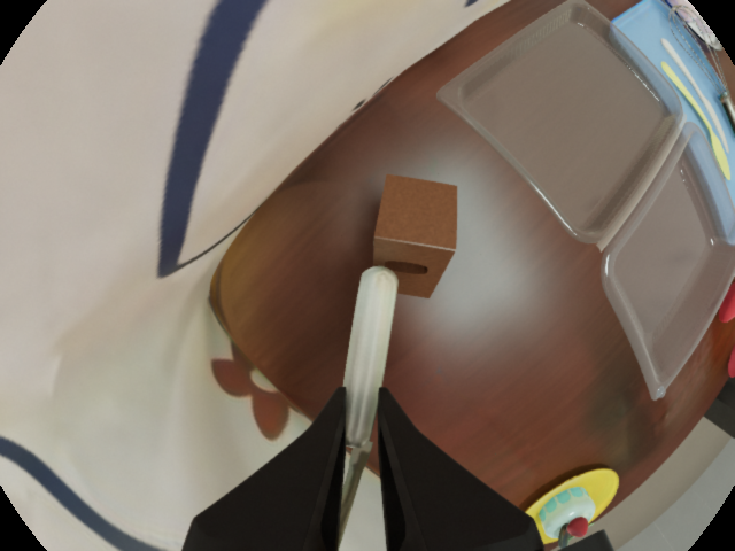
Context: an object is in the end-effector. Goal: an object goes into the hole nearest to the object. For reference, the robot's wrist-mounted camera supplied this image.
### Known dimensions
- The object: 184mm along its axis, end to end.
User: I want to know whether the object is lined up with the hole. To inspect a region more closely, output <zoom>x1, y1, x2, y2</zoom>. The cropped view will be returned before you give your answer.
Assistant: <zoom>300, 230, 480, 410</zoom>
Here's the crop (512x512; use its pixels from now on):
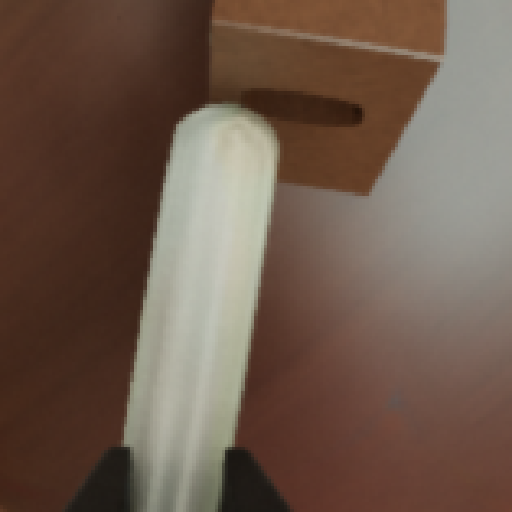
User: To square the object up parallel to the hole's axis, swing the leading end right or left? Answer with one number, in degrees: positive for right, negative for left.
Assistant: +1
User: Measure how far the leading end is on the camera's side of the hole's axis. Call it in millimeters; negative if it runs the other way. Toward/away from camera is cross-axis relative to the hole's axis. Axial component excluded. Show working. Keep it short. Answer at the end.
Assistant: Leading end at (232, 109), hole at (302, 108)
Gap along the axis ≈ 1.3 mm
Pushed straight in, it lands at (233, 102)
Its miss has a component of 5.1 px farther from the camera
Scale that way ≈ 2.62 px/mm
Offset = 5.1 / 2.62 = 1.9 mm
Answer: -1.9
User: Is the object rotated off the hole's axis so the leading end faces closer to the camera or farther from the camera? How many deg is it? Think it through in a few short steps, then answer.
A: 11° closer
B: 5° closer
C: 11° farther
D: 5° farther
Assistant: If it were straight, the object would be seen about 65° from end-on
It's seen about 54° from end-on
Its rear end leans 65 - 54 = 11° closer to the camera, so its leading end points farther from the camera
Answer: C
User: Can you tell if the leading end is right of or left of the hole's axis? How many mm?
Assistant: Left, 11.5 mm
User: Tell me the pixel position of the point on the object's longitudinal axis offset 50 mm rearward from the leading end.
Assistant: (182, 398)
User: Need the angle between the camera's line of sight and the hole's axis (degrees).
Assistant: 64°
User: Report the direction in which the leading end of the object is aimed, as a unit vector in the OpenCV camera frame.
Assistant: [0.16, -0.81, 0.57]
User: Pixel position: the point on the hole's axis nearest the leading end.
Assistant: (301, 115)
